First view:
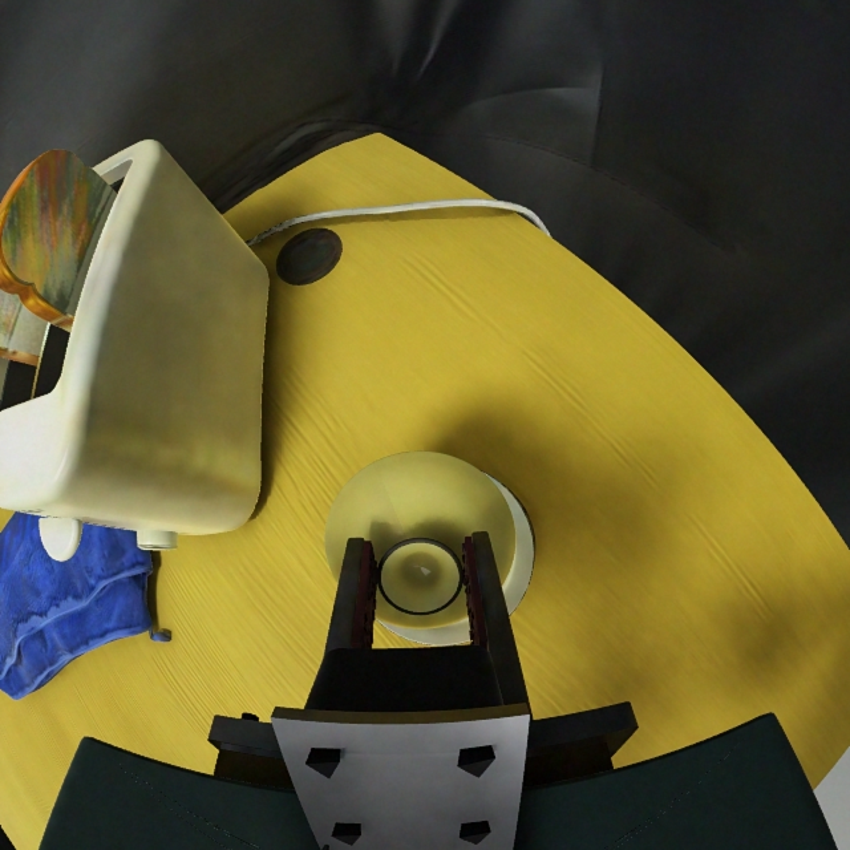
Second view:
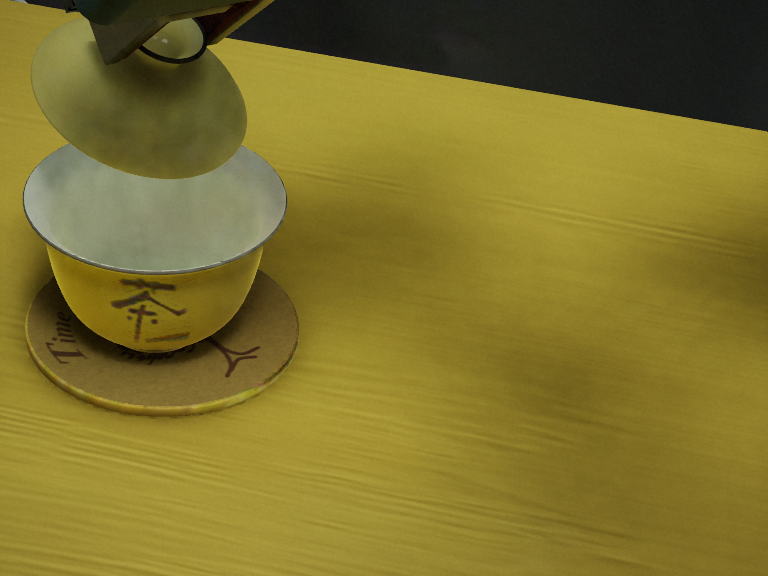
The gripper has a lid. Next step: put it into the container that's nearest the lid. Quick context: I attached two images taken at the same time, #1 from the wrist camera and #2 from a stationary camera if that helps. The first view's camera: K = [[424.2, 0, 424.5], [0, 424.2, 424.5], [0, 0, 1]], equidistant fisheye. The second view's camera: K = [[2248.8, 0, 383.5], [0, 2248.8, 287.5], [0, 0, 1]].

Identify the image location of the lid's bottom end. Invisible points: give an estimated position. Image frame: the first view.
(420, 545)
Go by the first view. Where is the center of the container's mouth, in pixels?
(438, 554)
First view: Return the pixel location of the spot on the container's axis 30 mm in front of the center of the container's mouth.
(431, 558)
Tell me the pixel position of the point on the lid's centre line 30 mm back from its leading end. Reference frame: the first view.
(420, 577)
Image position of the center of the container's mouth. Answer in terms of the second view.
(155, 196)
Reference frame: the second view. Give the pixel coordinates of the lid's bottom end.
(139, 97)
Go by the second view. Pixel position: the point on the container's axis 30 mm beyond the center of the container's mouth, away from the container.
(156, 121)
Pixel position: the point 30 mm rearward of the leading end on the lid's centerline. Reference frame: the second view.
(165, 33)
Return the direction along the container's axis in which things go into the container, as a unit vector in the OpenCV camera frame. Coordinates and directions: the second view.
[-0.07, 0.81, 0.59]
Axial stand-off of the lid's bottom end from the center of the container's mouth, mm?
37.7 mm
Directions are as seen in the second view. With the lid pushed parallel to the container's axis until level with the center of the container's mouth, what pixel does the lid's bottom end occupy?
(139, 191)
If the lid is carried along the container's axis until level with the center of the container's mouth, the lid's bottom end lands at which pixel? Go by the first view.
(431, 543)
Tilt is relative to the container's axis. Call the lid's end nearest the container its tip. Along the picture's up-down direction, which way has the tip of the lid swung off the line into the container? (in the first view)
Upward
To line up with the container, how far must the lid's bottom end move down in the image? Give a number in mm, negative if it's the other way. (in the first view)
5.4
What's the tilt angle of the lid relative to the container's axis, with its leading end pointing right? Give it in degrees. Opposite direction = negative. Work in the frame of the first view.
-8
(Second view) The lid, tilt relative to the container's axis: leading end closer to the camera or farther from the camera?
farther
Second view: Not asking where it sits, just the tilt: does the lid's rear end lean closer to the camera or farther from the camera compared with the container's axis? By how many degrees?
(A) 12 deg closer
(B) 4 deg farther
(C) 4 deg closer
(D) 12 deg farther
A
